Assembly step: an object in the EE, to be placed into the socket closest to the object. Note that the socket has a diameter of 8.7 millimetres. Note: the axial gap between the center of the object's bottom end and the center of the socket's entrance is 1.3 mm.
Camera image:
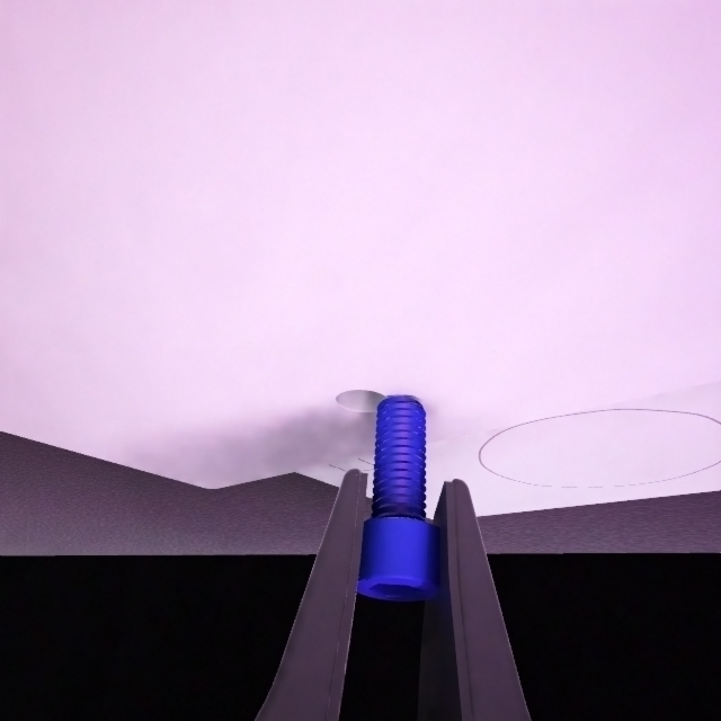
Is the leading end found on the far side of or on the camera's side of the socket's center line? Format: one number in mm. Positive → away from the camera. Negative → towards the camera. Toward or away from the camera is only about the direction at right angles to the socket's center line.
-1
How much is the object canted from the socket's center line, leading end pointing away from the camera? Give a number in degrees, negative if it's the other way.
8
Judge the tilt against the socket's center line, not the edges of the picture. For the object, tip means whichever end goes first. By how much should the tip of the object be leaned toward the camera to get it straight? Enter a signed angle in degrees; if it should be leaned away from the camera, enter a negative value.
8°
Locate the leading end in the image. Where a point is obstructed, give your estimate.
(401, 409)
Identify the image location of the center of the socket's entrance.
(362, 402)
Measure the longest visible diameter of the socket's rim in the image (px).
53 px
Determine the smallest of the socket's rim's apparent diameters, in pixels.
21 px
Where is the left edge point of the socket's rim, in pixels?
(336, 400)
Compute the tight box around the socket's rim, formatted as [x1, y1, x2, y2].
[336, 390, 389, 412]
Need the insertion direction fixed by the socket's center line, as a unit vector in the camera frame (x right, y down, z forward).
[0.06, -0.88, 0.47]
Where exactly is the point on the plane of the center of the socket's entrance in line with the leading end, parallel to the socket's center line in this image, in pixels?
(401, 402)
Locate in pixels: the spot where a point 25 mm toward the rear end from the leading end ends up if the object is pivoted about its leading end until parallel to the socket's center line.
(396, 573)
